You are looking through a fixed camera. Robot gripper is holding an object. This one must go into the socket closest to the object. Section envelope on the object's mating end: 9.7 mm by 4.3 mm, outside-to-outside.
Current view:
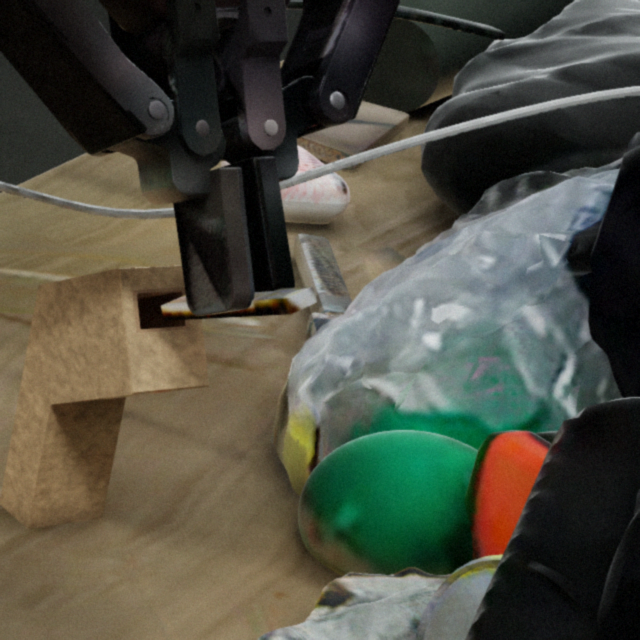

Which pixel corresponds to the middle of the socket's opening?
(161, 309)
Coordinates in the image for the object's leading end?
(174, 307)
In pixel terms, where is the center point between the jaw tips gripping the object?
(245, 307)
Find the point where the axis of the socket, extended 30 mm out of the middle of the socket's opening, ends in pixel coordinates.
(227, 298)
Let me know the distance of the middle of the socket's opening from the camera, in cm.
57.0 cm
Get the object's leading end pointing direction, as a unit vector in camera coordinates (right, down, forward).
[-0.62, 0.03, 0.78]
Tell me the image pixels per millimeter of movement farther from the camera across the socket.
3.0
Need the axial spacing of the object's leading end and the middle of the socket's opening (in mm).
6 mm
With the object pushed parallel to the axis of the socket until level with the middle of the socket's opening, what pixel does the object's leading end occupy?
(161, 309)
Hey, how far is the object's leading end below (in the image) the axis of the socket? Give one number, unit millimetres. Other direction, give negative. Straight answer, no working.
0
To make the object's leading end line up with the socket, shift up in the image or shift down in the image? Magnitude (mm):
0 mm
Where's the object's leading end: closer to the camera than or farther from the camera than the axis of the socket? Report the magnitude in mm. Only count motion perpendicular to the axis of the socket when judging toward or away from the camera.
0 mm
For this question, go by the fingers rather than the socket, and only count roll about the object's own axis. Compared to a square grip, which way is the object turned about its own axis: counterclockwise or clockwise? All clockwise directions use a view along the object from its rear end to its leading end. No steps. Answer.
counterclockwise
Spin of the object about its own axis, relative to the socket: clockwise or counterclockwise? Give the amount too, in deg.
counterclockwise, 16 deg
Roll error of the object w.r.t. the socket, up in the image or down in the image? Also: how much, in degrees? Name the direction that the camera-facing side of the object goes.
down, 16 deg
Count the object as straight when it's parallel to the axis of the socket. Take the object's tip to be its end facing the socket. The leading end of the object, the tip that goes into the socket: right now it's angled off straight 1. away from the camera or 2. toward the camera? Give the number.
1
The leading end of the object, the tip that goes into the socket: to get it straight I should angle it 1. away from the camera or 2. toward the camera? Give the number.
2
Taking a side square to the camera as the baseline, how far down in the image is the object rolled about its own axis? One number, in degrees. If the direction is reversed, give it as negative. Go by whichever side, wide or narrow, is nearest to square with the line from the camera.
+16
